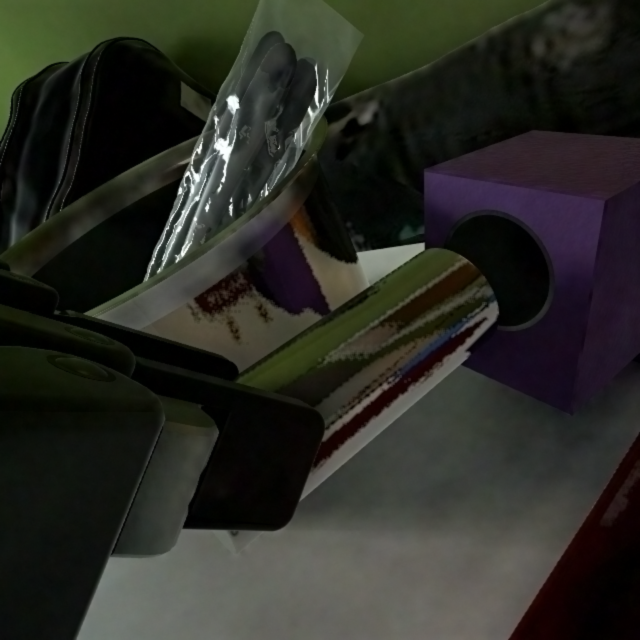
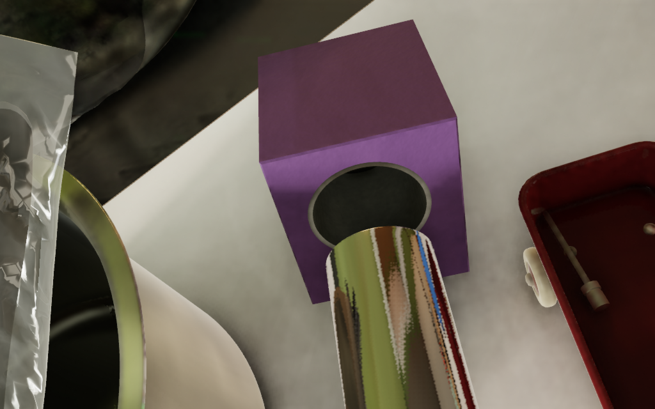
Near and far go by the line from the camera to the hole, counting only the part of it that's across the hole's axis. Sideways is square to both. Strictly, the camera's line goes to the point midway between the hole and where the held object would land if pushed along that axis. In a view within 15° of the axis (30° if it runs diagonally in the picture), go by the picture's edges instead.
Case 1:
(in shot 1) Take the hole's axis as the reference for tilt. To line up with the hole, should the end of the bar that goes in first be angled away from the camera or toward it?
away
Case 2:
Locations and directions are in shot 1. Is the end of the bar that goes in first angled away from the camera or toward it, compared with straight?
toward
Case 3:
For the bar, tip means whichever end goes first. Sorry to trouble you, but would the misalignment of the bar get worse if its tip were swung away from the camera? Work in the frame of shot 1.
No
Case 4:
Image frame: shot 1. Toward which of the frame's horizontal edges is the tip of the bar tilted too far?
Toward the top edge
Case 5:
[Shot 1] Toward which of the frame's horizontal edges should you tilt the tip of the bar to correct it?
Toward the bottom edge
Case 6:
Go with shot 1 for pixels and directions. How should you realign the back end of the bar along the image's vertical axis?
Tilt it up
